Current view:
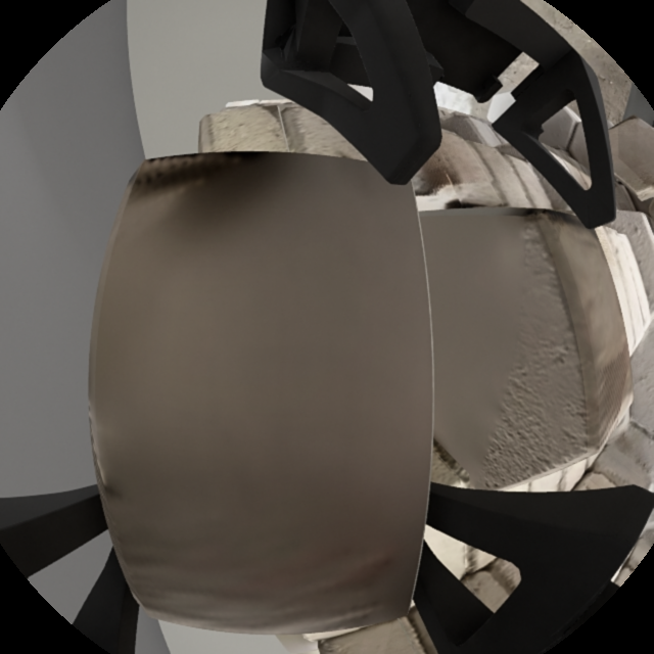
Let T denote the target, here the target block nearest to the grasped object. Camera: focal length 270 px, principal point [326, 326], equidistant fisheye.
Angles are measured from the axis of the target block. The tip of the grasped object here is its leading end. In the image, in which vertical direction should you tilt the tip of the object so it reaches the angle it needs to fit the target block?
Up
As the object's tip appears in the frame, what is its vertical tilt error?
Tip tilted down
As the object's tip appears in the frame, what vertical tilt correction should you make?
Tip tilted up
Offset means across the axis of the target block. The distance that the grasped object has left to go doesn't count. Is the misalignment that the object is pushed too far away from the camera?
No
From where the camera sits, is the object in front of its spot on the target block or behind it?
in front
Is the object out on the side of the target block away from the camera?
No
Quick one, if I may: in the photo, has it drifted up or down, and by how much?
Up, 2.7 mm
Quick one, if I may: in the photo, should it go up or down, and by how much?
Down, 2.7 mm
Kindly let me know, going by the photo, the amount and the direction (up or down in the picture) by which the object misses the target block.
Up, 2.7 mm
